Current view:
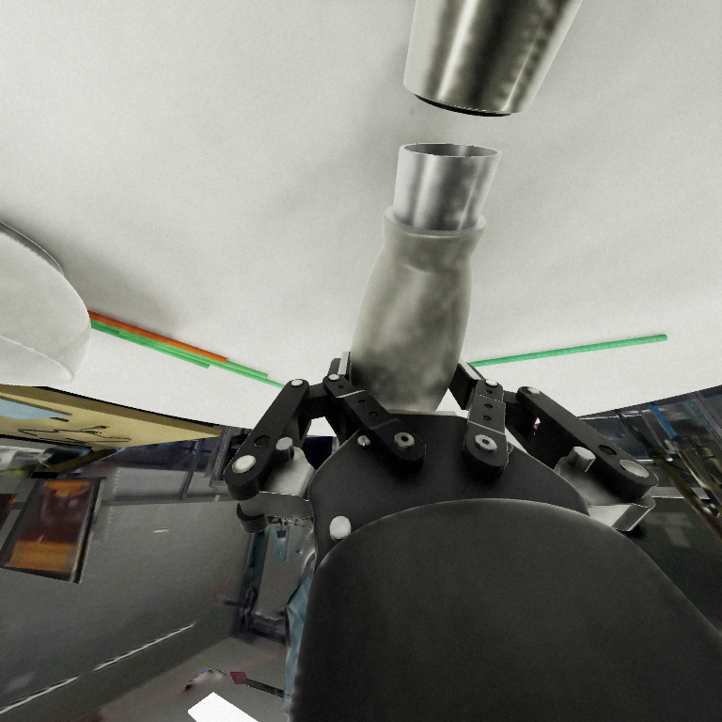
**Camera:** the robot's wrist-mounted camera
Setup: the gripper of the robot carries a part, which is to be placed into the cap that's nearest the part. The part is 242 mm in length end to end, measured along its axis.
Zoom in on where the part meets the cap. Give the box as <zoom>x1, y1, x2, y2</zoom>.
<zoom>260, 50, 690, 480</zoom>
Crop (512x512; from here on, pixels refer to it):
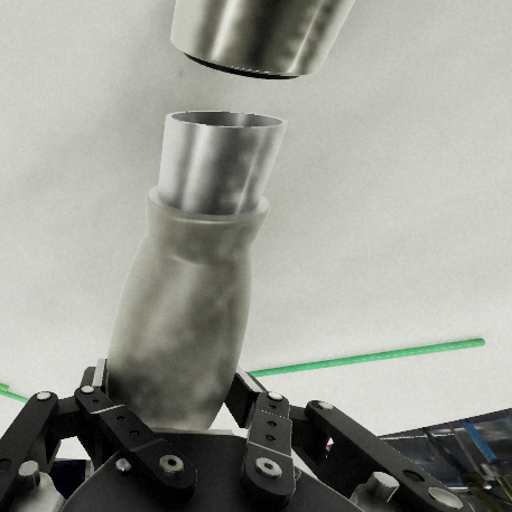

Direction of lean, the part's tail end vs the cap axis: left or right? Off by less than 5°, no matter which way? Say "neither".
Right

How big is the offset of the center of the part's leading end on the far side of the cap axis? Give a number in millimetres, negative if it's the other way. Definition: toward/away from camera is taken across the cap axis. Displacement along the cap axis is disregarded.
-22.7

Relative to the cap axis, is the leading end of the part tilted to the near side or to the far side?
Far side

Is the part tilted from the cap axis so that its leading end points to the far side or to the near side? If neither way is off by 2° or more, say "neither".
Far side
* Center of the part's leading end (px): (225, 118)
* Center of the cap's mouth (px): (241, 59)
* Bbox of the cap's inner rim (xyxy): [184, 44, 300, 78]
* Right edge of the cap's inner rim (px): (300, 71)
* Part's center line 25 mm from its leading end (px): (202, 218)
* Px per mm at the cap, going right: 3.5
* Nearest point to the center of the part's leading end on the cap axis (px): (230, 93)
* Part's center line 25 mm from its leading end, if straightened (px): (195, 211)
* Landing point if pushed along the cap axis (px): (237, 80)
